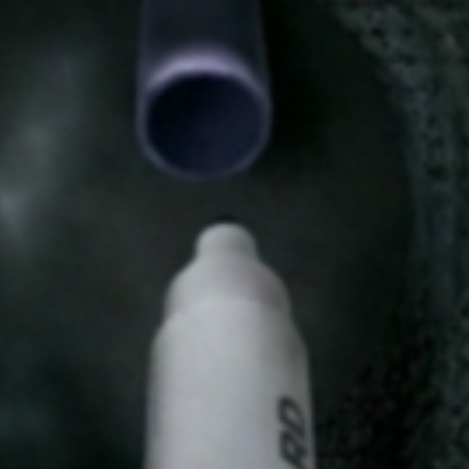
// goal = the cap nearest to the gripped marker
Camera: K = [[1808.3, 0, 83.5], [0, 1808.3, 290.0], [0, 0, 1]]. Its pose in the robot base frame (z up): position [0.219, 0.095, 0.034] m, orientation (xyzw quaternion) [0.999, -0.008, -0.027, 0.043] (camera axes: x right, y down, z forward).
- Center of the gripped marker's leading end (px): (225,219)
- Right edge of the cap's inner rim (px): (262,122)
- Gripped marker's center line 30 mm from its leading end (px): (228,384)
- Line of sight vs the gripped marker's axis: 32°
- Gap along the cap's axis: 17 mm
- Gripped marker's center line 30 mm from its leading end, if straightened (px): (233,395)
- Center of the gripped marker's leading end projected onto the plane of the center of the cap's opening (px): (221,137)
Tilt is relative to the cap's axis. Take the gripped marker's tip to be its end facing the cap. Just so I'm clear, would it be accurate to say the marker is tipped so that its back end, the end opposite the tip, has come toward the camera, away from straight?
Yes
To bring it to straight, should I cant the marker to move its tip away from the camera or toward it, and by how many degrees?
Tip toward the camera, 3°
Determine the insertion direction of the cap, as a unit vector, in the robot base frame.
[0.00, 0.53, -0.85]
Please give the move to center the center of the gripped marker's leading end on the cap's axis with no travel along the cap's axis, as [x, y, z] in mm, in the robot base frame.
[-2.1, 1.6, 1.0]
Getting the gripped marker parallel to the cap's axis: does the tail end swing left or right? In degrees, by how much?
Right, 1°
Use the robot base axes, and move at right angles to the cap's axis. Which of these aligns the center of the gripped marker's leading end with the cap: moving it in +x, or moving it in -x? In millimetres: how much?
-x, 2 mm
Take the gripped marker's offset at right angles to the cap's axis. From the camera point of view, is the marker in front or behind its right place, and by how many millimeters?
Behind, 2 mm
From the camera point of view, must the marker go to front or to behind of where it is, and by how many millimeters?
To front, 2 mm
